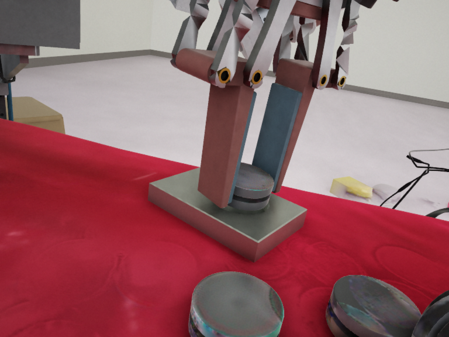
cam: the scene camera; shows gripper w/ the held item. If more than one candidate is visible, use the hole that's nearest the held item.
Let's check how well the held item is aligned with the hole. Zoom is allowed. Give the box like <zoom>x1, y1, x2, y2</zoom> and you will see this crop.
<zoom>190, 160, 300, 270</zoom>
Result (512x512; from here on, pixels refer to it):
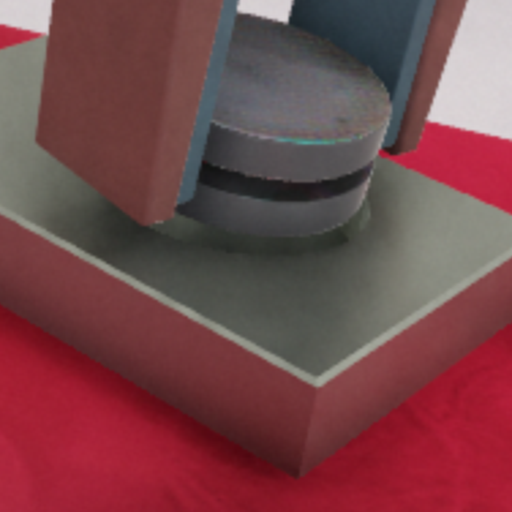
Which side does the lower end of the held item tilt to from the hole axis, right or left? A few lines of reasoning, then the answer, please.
Lower end at (232, 161)
10 mm back along its center line: (252, 91)
If it were straight, that would be at (246, 88)
The difference has a component of 6.7 px right
At about 8.31 px/mm, that's 6.7 / 8.31 = 0.8 mm
Its upper end leans asin(0.8 / 10) = 5° that way, so its lower end points left
=> Left
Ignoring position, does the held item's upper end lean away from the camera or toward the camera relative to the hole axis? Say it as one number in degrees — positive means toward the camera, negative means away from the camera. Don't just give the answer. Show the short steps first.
If it were straight, the held item would be seen about 64° from end-on
It's seen about 61° from end-on
Its upper end leans 64 - 61 = 3° toward the camera, so its lower end points away from the camera
=> 3
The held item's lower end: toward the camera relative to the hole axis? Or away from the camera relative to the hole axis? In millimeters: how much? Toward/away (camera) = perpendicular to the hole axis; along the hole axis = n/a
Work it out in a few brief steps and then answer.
Lower end at (232, 161), hole at (232, 185)
Gap along the axis ≈ 2.9 mm
Pushed straight in, it lands at (229, 182)
Its miss has a component of 1.5 px away from the camera
Scale that way ≈ 3.61 px/mm
Offset = 1.5 / 3.61 = 0.4 mm
=> Away, 0.4 mm
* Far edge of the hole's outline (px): (242, 128)
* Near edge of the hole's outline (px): (220, 251)
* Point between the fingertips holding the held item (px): (236, 132)
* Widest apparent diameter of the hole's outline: 278 px
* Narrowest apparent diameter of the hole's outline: 124 px
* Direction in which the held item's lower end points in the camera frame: [-0.22, 0.88, 0.43]
